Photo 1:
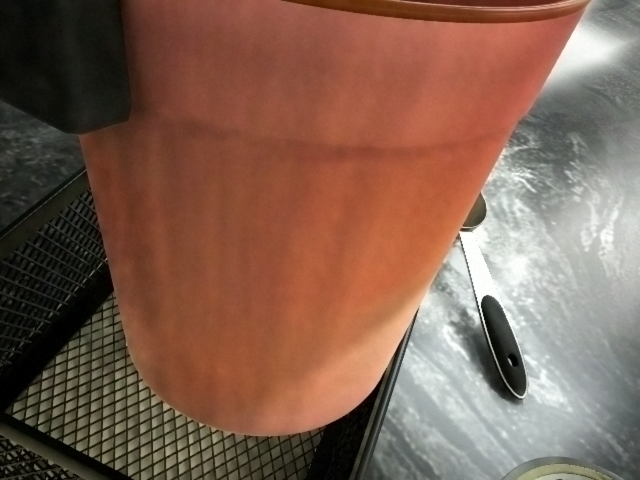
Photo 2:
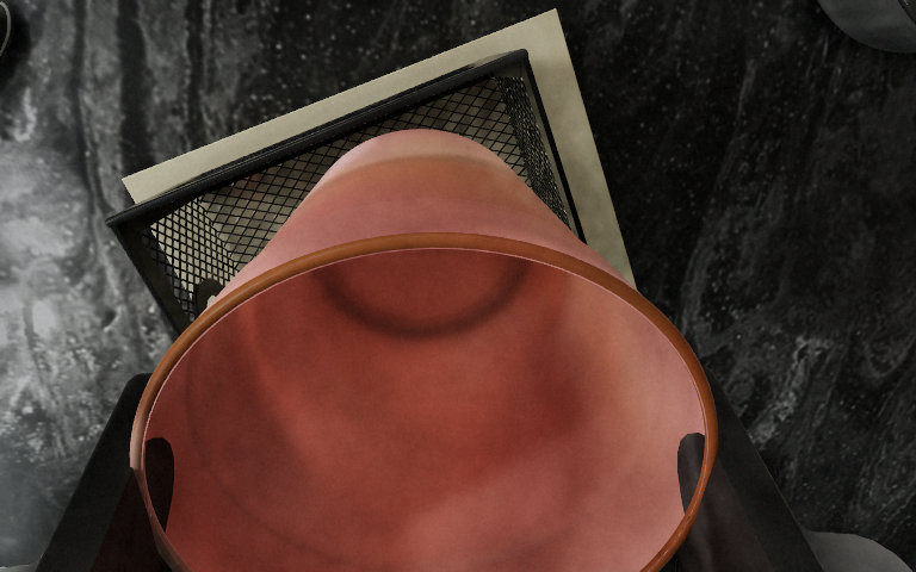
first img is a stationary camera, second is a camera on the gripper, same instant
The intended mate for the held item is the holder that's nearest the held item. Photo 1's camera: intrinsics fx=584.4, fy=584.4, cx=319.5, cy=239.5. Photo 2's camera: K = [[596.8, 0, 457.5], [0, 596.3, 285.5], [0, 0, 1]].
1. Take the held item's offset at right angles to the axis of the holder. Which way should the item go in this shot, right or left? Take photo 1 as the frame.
It should go left.
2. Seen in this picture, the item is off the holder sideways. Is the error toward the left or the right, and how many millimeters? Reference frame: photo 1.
Toward the right, 11.9 mm
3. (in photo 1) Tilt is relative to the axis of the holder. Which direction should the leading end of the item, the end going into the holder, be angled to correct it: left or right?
left
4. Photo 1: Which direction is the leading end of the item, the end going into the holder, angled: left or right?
right
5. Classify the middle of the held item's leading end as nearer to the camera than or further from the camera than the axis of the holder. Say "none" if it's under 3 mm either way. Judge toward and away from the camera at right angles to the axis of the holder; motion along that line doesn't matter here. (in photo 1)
Nearer
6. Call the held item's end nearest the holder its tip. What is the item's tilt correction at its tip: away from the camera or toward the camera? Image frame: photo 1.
The tip needs 6.0° away from the camera.
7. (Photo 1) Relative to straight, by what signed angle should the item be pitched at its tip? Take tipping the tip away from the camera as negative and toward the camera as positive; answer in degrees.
-6.0°
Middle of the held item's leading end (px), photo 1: x=261, y=329
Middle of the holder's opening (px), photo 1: x=224, y=270
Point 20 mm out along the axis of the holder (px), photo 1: x=237, y=213
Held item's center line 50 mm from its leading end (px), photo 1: x=290, y=128
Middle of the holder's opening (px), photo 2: x=391, y=308
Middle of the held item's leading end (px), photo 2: x=421, y=239
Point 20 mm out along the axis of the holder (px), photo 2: x=390, y=339
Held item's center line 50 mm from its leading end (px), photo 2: x=426, y=354
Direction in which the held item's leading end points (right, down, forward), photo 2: [-0.07, -0.48, 0.88]
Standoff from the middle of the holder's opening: 5.1 mm
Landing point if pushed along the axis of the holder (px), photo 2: x=420, y=234
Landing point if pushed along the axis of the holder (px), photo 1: x=256, y=341
